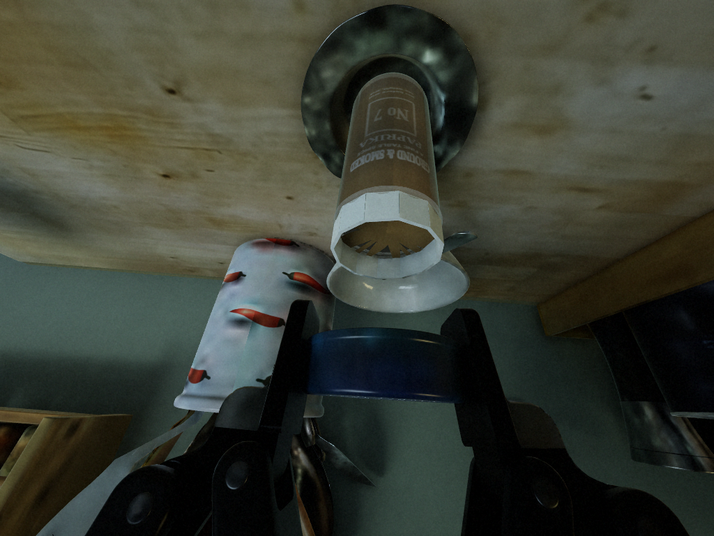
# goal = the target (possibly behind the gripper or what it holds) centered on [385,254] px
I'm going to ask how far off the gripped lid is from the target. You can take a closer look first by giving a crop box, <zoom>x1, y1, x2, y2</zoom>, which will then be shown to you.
<zoom>270, 170, 540, 440</zoom>
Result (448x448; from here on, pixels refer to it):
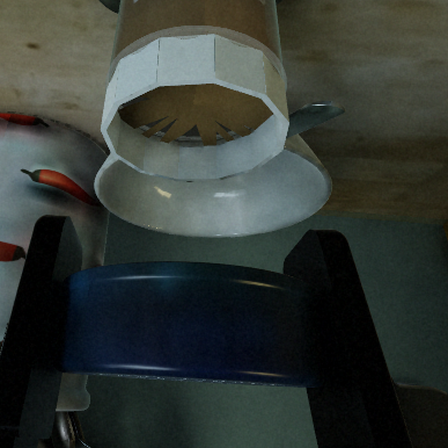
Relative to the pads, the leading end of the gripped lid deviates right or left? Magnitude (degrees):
1° right
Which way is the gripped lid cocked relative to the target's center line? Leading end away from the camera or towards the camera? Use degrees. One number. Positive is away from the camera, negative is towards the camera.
-1
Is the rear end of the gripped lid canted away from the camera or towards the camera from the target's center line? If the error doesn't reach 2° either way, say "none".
none
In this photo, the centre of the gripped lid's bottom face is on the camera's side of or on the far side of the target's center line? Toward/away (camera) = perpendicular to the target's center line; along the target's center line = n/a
far side
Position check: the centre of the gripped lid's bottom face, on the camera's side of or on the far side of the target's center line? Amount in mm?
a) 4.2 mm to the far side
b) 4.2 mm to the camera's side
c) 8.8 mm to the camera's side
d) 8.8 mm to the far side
a
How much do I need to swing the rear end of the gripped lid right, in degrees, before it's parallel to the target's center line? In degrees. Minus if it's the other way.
-1
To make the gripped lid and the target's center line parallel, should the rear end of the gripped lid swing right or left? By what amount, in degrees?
1° left
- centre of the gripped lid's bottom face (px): (184, 293)
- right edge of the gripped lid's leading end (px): (310, 298)
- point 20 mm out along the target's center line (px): (191, 215)
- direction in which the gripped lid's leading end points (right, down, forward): [0.05, -0.88, 0.48]
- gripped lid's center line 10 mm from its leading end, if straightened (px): (183, 345)
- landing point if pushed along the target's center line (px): (188, 149)
